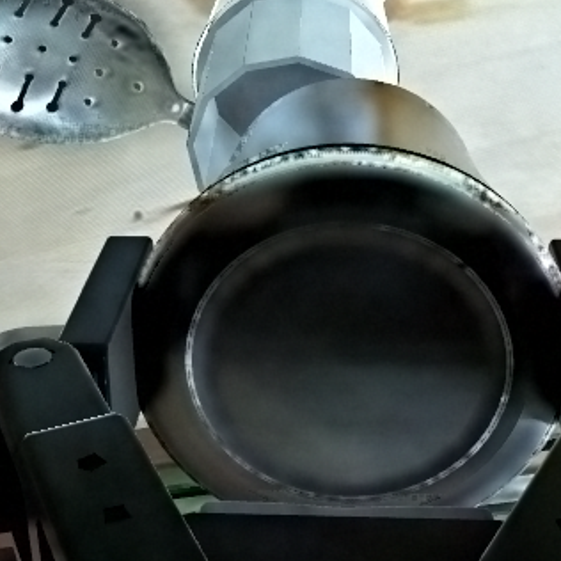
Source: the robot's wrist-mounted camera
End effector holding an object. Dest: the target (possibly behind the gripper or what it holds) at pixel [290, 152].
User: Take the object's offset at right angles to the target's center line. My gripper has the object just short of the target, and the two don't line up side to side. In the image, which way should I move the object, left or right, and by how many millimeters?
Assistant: Left, 11.8 mm

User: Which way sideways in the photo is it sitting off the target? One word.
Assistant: right

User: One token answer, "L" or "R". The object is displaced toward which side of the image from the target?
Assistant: R

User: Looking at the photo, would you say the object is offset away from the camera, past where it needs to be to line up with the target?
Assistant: Yes

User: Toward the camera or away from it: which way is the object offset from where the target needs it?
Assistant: Away

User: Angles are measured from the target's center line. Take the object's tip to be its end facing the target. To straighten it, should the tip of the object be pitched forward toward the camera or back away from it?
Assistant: The tip should be pitched forward toward the camera.

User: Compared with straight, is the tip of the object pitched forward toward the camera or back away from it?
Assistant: The tip is pitched back away from the camera.
